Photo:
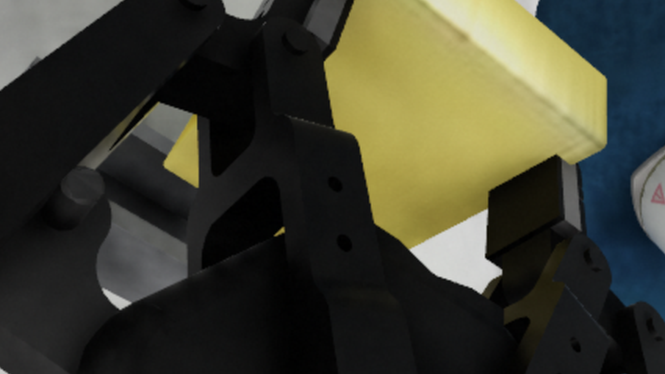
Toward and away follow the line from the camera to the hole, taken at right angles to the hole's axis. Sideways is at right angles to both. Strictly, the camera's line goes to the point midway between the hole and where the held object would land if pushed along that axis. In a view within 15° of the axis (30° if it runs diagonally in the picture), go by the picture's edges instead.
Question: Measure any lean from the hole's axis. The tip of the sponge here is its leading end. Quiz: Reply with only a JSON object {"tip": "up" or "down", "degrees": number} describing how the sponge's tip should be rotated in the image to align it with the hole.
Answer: {"tip": "up", "degrees": 2}
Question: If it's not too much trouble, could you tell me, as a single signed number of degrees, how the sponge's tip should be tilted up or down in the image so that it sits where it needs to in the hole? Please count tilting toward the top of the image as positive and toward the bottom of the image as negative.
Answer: +2°
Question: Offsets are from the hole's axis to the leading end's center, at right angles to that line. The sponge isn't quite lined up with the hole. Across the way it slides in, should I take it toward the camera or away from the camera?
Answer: toward
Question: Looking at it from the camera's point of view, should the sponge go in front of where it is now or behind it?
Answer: front
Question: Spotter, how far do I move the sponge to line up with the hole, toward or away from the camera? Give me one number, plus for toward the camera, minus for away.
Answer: +7.9 mm
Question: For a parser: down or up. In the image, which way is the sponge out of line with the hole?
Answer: down
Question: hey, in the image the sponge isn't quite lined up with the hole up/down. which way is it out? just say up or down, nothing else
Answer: down
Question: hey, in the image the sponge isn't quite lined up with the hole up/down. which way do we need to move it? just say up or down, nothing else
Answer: up
